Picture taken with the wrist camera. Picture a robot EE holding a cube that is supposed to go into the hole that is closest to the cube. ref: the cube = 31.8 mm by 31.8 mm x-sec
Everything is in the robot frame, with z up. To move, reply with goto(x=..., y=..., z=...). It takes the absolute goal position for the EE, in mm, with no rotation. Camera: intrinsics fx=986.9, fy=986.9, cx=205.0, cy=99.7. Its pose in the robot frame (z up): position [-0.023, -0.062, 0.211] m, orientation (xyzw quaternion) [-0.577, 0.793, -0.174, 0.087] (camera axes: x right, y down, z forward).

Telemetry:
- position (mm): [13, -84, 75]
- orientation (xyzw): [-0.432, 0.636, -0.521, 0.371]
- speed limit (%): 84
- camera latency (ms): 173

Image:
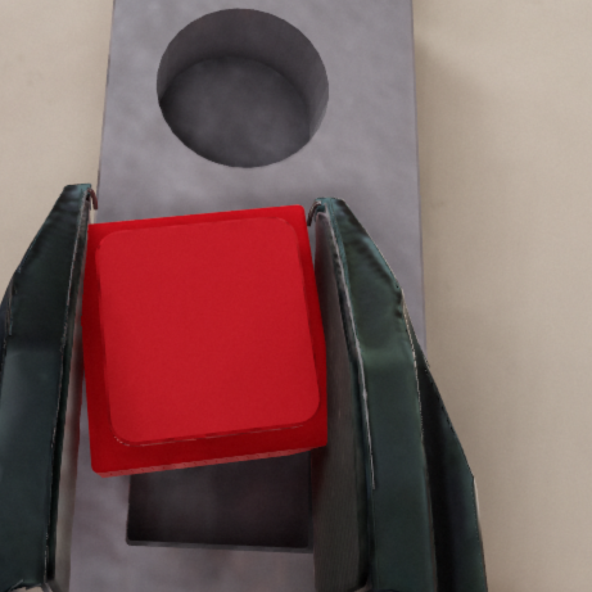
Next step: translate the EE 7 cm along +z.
goto(x=13, y=-84, z=145)
